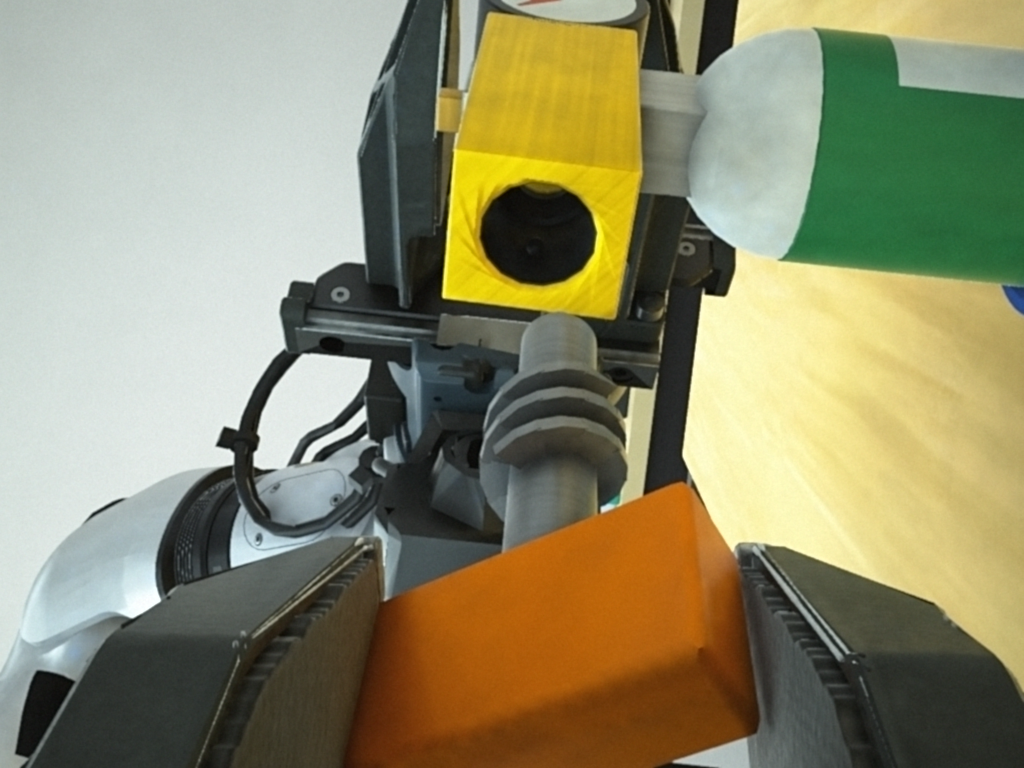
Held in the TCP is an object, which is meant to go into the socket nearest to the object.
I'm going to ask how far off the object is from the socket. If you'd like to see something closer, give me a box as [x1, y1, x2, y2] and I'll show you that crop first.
[260, 110, 790, 640]
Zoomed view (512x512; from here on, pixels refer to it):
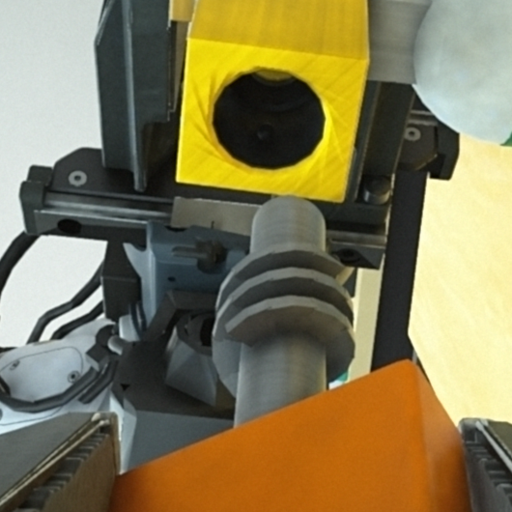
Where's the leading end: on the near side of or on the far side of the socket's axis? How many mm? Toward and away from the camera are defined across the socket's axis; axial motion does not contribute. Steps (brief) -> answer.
Leading end at (289, 204), socket at (267, 123)
Gap along the axis ≈ 18.9 mm
Pushed straight in, it lands at (294, 110)
Its miss has a component of 13.8 px to the near side
Scale that way ≈ 7.74 px/mm
Offset = 13.8 / 7.74 = 1.8 mm
Answer: near side, 1.8 mm
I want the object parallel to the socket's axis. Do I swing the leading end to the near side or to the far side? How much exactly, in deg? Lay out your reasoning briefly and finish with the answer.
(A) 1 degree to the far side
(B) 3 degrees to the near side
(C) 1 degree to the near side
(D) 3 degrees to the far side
Leading end at (289, 204)
30 mm back along its center line: (281, 401)
If it were straight, that would be at (279, 414)
The difference has a component of 13.0 px to the near side
At about 9.22 px/mm, that's 13.0 / 9.22 = 1.4 mm
Its tail end leans asin(1.4 / 30) = 3° that way, so its leading end points to the far side
Answer: B
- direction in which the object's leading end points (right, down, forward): [0.06, -0.56, 0.83]
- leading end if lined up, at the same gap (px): (259, 216)
